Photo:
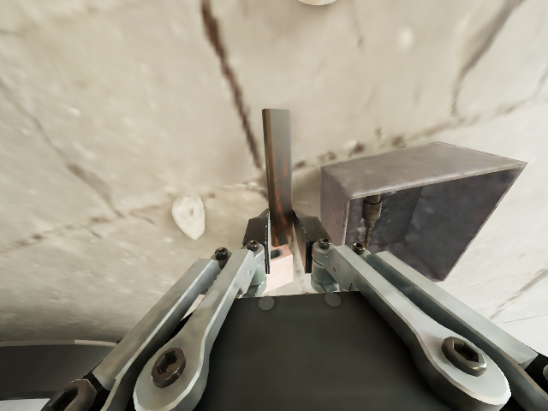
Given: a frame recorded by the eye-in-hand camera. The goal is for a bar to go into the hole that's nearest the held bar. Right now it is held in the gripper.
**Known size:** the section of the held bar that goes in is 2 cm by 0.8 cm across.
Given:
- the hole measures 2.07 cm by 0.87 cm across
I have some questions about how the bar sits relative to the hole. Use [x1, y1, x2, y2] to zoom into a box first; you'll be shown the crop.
[200, 140, 350, 290]
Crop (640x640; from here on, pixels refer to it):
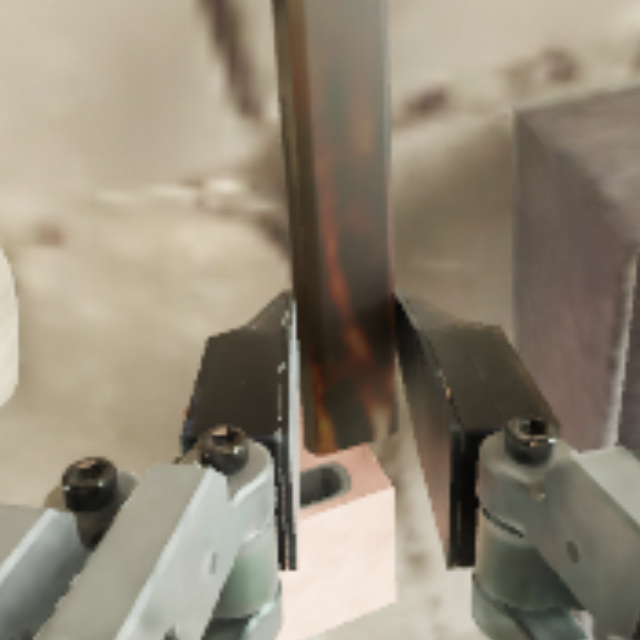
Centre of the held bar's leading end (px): [350, 436]
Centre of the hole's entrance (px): [297, 491]
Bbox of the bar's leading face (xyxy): [302, 417, 397, 457]
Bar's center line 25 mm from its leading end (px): [345, 320]
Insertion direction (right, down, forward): [0.07, 0.83, 0.56]
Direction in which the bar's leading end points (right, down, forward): [0.06, 0.95, 0.32]
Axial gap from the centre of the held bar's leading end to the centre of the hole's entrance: 21.8 mm
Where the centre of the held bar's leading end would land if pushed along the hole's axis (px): [355, 506]
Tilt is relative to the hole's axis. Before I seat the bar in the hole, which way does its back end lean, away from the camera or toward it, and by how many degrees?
Away from the camera, by 15 degrees.
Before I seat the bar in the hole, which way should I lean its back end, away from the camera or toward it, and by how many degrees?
Toward the camera, by 15 degrees.
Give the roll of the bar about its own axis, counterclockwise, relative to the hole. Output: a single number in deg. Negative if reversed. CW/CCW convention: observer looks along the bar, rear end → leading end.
6
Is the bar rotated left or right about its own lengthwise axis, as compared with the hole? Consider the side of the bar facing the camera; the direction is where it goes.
Right
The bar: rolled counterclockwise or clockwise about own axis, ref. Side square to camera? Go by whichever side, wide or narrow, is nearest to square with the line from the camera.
Counterclockwise
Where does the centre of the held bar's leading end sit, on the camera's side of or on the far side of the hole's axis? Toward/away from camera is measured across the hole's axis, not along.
Camera's side
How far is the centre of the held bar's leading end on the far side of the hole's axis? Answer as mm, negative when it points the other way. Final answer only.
-5.6
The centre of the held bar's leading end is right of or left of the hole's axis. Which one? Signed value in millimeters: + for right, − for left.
12.4
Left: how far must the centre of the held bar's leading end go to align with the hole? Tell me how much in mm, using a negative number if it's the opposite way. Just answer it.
12.4
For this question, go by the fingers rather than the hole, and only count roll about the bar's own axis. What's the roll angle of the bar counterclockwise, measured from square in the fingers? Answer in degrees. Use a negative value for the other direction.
25
